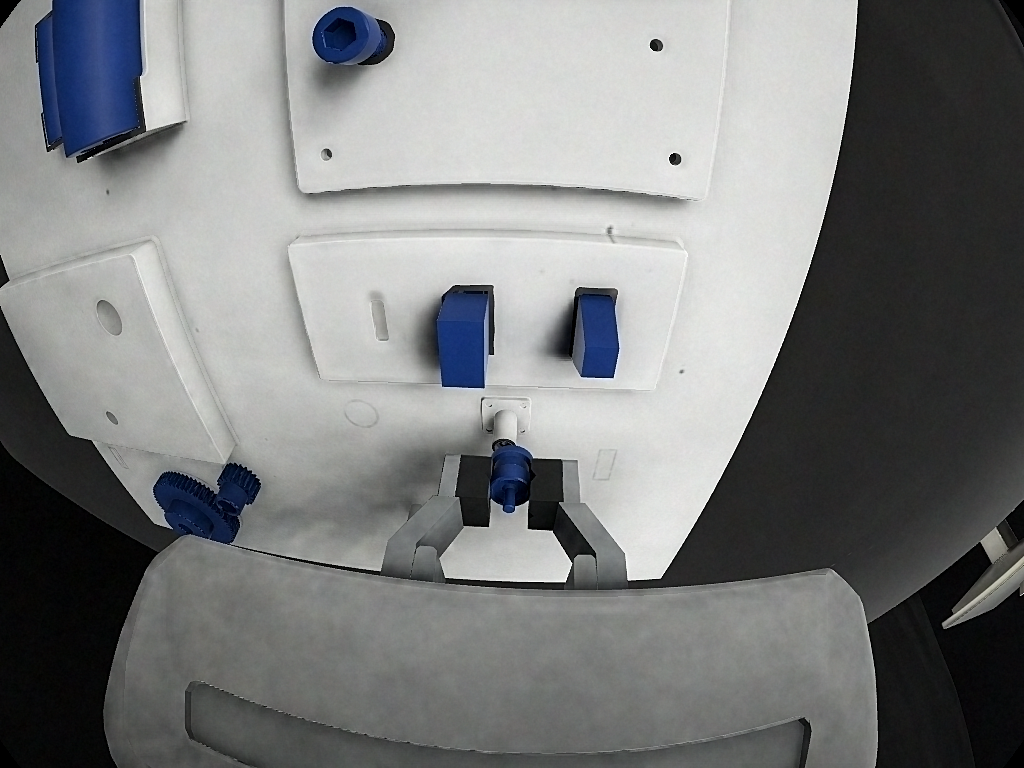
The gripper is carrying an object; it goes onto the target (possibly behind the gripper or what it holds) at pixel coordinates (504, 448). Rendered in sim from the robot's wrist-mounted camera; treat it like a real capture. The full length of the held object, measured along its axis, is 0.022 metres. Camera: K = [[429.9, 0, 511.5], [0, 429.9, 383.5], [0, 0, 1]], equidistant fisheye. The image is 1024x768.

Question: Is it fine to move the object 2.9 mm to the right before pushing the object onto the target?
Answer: No. That move goes the wrong way. Swing the object's tail end 7.3 degrees away from the viewer, pivoting on its leading end. Shift the object 2.9 mm to the left. Then push it straight on.
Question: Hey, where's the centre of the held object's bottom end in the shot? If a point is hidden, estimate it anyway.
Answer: x=511, y=461
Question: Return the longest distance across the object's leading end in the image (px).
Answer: 44
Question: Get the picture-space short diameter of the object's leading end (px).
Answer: 33
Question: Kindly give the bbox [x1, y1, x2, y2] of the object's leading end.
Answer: [490, 444, 533, 477]
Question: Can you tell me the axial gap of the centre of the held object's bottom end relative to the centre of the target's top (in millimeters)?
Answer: 5.9
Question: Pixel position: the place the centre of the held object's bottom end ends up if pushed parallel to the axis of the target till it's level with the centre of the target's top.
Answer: x=512, y=448
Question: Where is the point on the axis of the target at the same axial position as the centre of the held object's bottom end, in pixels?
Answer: x=503, y=461
